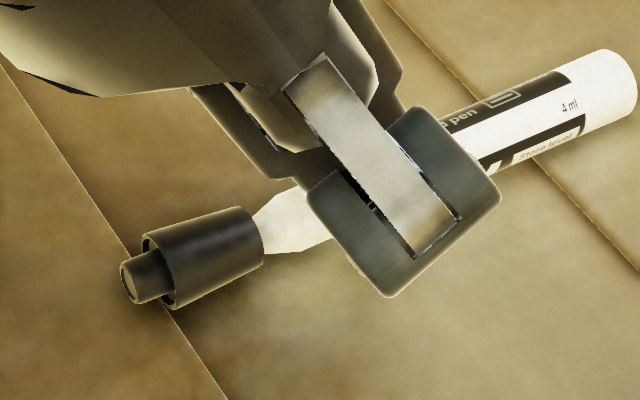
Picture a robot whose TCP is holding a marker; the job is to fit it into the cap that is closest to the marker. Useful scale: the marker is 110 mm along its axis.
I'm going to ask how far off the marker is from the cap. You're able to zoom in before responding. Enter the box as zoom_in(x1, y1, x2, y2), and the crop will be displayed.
zoom_in(210, 180, 330, 300)
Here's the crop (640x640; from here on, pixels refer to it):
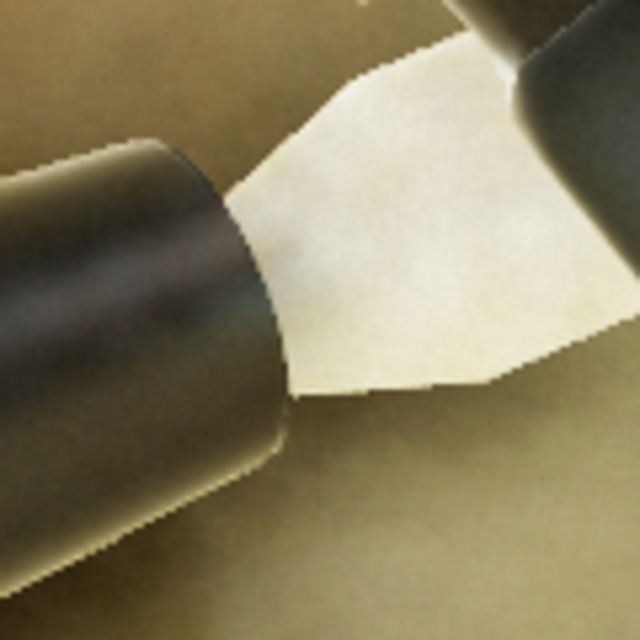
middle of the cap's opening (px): [198, 301]
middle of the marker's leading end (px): [228, 312]
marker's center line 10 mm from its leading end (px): [423, 228]
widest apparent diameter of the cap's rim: 333 px
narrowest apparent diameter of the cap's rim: 117 px
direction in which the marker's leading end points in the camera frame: [-0.84, 0.36, -0.41]
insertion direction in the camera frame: [-0.85, 0.34, -0.40]
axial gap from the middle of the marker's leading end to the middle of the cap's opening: 2 mm
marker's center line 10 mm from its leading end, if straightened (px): [426, 232]
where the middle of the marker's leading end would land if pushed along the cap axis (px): [194, 326]
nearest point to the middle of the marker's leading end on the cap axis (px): [232, 287]
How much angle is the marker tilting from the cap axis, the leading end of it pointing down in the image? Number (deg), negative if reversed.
1
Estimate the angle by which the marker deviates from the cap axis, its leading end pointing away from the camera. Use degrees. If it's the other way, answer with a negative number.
-1
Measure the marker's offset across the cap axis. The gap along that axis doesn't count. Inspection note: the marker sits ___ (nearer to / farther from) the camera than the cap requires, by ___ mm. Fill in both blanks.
Farther from, 2 mm
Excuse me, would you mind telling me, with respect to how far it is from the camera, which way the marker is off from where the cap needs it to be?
Too far from the camera
